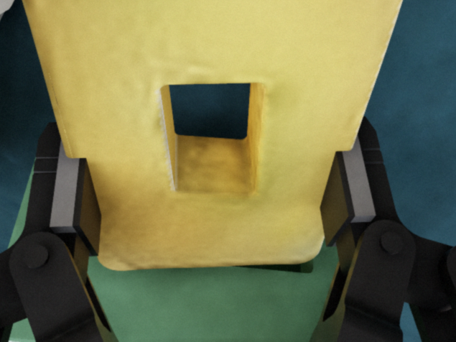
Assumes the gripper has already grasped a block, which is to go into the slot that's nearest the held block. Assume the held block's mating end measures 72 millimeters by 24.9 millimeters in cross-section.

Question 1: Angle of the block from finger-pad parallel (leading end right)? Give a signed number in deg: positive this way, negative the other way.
0

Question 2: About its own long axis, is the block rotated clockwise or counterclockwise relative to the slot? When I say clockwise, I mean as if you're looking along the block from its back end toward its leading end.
counterclockwise

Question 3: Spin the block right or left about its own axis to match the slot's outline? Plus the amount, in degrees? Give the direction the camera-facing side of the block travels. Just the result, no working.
left, 10°

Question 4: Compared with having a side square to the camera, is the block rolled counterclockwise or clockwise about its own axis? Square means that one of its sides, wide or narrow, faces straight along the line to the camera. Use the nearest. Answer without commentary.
counterclockwise

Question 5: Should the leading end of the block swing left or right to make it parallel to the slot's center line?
right

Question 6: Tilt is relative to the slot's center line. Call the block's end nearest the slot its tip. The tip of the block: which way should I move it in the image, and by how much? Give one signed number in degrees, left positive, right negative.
-6°

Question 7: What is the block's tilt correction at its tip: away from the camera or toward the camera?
The tip needs 18° away from the camera.

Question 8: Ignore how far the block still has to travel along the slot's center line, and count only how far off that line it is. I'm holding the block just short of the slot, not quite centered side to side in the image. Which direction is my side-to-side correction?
Rightward.

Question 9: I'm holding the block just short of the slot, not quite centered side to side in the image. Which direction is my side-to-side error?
Leftward.

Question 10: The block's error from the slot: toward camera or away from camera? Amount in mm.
Toward camera, 9 mm.

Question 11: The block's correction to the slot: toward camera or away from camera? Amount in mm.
Away from camera, 9 mm.
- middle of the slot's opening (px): [211, 224]
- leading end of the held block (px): [209, 238]
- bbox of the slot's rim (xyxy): [102, 178, 314, 273]
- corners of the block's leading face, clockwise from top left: [118, 213], [294, 207], [307, 265], [112, 273]
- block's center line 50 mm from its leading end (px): [211, 132]
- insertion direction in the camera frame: [0.01, 0.43, 0.91]
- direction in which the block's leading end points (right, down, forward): [-0.04, 0.69, 0.73]
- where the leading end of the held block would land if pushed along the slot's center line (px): [210, 246]
